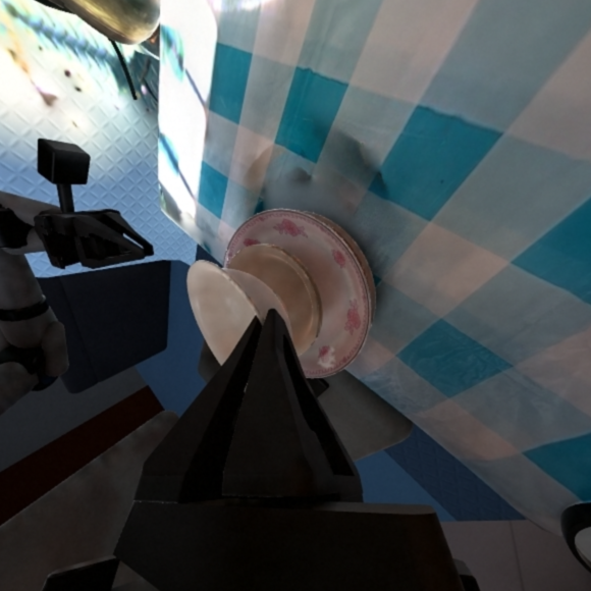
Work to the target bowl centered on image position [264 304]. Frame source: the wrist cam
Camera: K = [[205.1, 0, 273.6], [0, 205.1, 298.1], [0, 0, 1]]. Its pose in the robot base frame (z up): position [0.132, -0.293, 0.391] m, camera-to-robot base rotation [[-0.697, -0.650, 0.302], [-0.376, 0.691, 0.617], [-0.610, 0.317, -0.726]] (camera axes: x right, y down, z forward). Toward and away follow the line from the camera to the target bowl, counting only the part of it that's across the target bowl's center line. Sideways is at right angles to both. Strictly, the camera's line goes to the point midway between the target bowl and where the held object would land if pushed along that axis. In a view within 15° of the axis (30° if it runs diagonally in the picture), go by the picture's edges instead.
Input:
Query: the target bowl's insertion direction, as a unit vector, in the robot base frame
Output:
[0.00, 0.00, -1.00]
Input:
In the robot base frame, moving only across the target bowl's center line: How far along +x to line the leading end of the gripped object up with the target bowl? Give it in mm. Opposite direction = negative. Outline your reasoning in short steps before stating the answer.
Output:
Move toward the bottom of the picture ≈ -7.0 mm, along [-0.91, 0.41, 0.00]
Move to the far side ≈ 16.2 mm, along [0.41, 0.91, 0.00]
x: -7.0 × -0.91 + 16.2 × 0.41 = 13.0 mm
So: 13.0
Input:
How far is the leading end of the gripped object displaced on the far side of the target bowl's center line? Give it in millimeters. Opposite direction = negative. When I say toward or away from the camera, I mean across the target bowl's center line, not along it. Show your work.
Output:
Leading end at (269, 311), target bowl at (264, 304)
Gap along the axis ≈ 14.1 mm
Pushed straight in, it lands at (278, 305)
Its miss has a component of 12.3 px to the near side
Scale that way ≈ 0.76 px/mm
Offset = 12.3 / 0.76 = 16.2 mm
So: -16.2
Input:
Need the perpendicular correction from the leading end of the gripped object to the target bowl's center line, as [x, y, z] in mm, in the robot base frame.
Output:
[13.0, 12.0, 0.0]
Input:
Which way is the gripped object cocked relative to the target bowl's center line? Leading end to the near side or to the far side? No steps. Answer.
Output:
Near side
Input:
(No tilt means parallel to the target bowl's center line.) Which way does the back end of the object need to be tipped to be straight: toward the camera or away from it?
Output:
The back end needs to be tipped toward the camera.
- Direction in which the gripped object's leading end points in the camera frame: [0.71, -0.40, 0.58]
